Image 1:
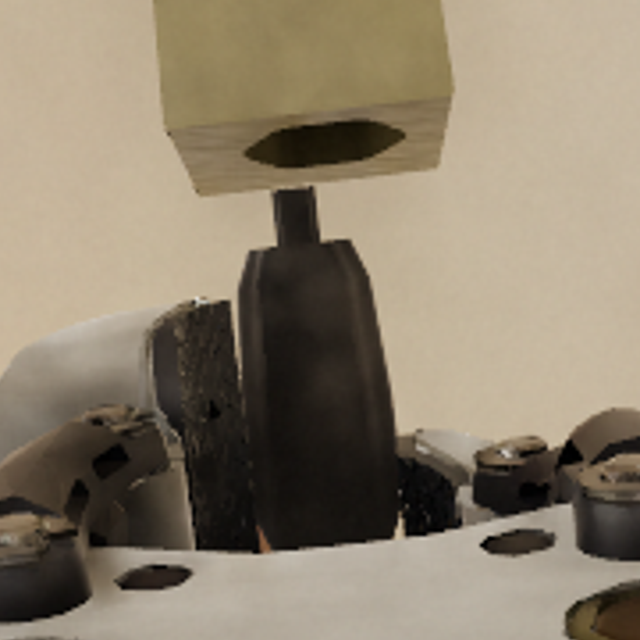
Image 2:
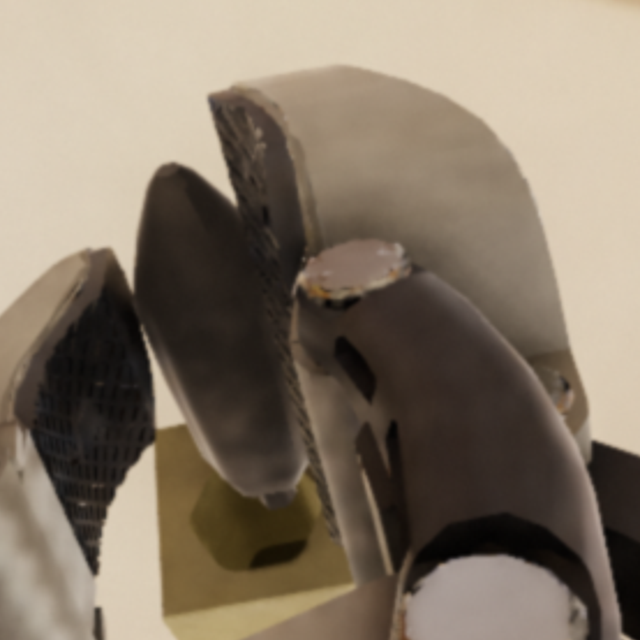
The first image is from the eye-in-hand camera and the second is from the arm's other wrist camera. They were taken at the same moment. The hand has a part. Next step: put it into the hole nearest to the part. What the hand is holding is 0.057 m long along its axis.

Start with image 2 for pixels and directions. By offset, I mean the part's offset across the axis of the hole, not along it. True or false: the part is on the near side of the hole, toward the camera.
True

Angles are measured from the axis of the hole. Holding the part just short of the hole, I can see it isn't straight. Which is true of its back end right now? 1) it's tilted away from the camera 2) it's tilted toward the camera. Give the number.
1

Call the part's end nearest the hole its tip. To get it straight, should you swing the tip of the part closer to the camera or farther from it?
farther

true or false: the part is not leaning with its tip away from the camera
true

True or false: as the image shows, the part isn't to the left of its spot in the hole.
True

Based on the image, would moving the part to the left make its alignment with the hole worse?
No

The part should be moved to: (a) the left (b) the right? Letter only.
a
